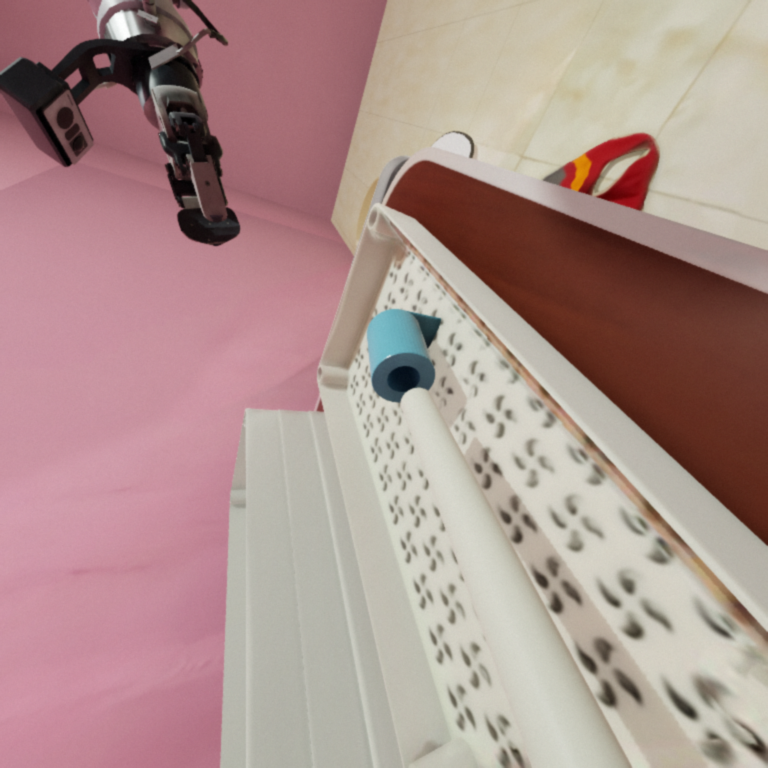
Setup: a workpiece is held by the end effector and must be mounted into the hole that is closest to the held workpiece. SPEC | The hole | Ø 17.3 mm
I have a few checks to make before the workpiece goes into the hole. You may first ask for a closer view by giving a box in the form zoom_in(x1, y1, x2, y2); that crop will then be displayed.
zoom_in(320, 310, 530, 520)
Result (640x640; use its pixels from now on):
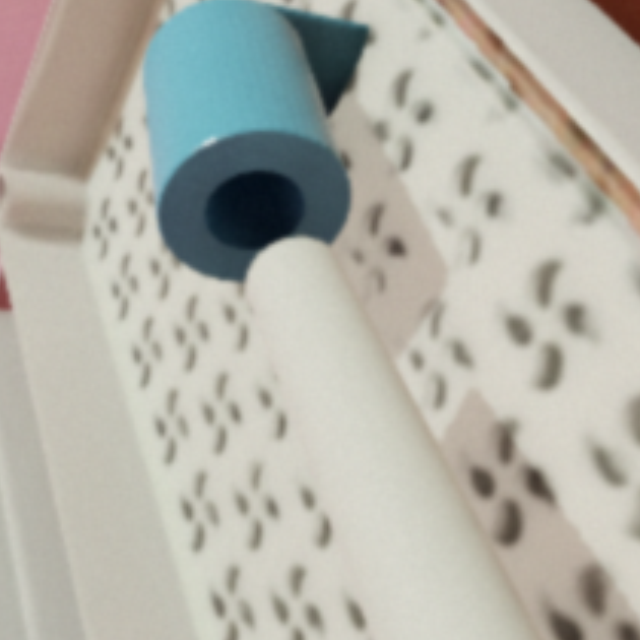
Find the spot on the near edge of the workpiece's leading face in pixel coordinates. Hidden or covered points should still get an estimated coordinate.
[283, 239]
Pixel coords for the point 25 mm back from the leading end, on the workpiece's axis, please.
[338, 378]
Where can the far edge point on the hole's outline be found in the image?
[263, 248]
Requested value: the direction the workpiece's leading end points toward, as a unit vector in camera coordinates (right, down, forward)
[-0.15, -0.49, 0.86]
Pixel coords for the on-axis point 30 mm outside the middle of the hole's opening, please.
[282, 338]
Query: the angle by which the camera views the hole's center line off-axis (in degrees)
40
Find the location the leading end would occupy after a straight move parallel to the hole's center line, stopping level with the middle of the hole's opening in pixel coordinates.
[276, 208]
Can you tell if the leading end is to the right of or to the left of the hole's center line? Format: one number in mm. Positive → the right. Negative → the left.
3.7
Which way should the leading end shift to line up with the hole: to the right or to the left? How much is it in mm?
3.7 mm left
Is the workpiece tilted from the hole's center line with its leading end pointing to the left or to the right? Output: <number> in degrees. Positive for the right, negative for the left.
-6
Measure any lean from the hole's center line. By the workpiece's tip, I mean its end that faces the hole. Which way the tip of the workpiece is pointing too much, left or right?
It points too much to the left.
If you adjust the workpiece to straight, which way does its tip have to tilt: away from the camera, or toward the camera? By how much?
Toward the camera, 9 degrees
